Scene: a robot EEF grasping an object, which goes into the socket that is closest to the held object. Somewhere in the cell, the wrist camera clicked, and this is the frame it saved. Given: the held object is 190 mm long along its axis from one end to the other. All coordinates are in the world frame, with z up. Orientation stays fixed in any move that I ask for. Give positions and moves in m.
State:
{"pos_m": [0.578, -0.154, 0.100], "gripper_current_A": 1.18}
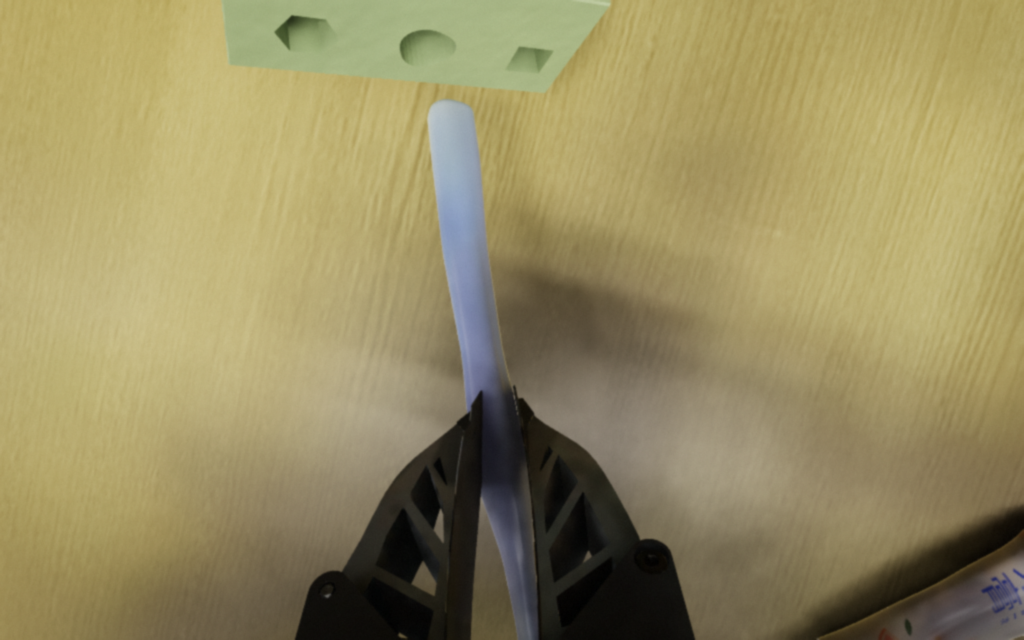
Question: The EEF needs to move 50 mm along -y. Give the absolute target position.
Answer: [0.578, -0.204, 0.100]
